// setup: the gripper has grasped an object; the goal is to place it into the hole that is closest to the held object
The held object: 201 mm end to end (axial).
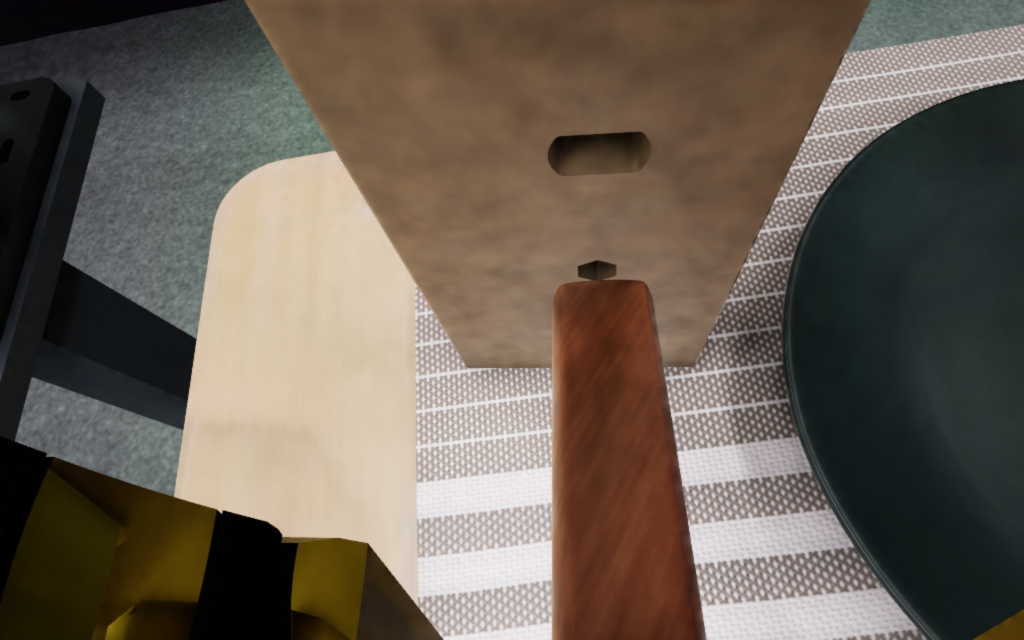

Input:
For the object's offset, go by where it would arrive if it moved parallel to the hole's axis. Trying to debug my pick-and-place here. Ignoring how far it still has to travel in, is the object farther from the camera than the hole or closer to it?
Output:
Farther
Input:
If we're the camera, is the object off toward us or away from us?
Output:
away from us
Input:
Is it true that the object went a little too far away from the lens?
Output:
Yes
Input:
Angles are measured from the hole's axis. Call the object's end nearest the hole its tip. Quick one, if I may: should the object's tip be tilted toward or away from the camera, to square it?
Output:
Toward
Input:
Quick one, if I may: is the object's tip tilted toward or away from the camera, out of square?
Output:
Away
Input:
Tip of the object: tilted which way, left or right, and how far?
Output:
1.7° to the left
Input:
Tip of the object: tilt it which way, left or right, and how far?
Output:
1.7° to the right
